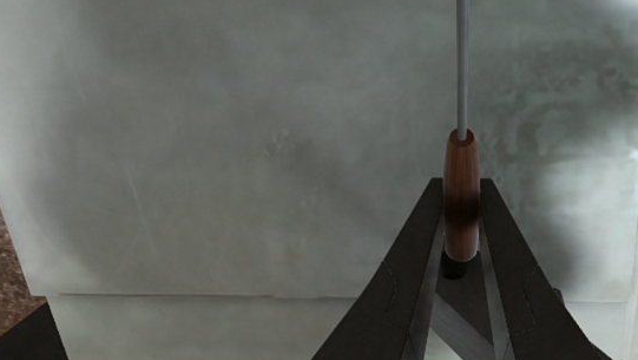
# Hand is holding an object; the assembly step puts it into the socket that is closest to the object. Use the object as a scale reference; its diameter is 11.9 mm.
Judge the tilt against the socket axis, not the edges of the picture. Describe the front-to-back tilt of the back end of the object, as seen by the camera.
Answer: Leaning toward the camera
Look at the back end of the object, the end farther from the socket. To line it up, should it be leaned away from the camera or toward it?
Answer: Away
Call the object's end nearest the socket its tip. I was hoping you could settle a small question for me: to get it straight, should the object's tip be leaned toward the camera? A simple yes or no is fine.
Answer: Yes
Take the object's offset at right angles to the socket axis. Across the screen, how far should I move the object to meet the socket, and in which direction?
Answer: 3.2 mm to the left
